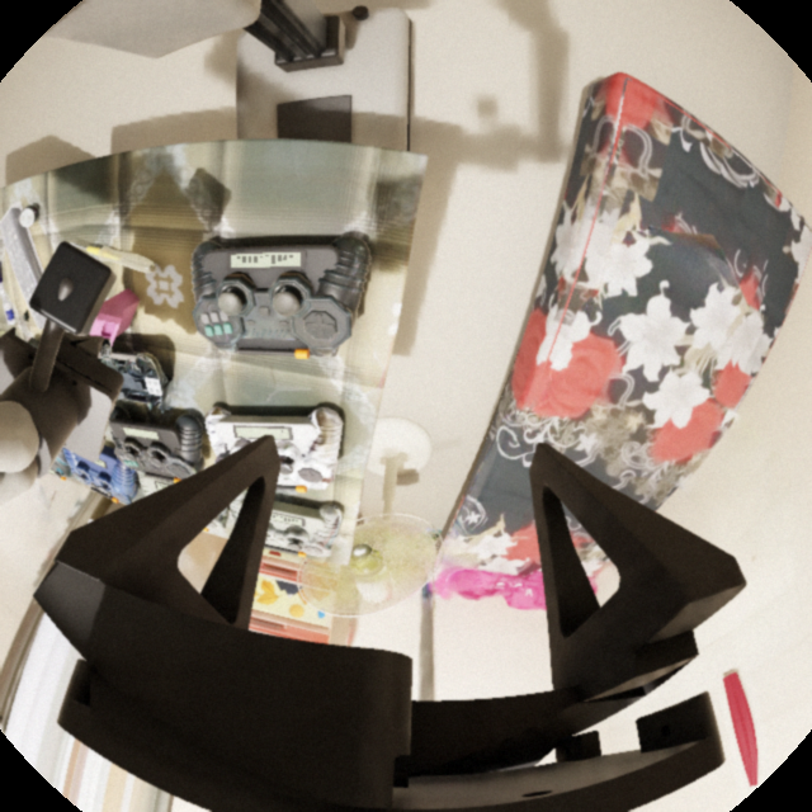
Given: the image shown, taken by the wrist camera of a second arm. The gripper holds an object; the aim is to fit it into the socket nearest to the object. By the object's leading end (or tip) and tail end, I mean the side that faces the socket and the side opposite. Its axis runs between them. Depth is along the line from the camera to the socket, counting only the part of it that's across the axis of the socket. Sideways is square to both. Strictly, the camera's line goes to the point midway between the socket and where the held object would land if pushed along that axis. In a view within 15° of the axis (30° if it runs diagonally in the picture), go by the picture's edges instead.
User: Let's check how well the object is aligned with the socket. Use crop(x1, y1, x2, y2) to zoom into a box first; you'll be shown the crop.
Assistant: crop(30, 240, 160, 370)
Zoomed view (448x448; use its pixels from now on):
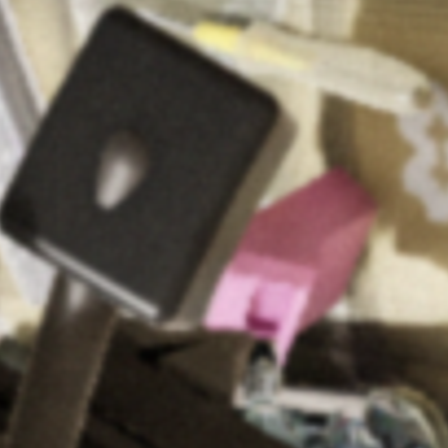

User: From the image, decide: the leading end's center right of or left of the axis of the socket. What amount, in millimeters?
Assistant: 1.1 mm left

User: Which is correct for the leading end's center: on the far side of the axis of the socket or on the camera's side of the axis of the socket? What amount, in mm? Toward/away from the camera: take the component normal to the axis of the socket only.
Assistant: 7.6 mm to the camera's side

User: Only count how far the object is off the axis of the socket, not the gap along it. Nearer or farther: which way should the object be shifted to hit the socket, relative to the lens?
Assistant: Farther

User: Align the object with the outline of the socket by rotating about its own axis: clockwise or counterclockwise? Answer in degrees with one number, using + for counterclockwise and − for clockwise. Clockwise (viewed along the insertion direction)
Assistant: -21

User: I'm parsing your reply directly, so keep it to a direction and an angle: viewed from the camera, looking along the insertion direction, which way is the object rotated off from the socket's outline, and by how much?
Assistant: counterclockwise 21°

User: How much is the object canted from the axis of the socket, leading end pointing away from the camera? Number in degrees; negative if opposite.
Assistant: 24

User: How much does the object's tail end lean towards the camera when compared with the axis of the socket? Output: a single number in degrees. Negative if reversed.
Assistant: 24
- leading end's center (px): (262, 364)
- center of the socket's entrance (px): (268, 307)
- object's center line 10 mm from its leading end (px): (254, 377)
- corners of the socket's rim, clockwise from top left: (258, 278), (297, 286), (278, 336), (240, 328)
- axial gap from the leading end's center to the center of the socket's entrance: 30.9 mm
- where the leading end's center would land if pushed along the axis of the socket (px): (266, 287)
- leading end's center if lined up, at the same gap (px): (265, 384)
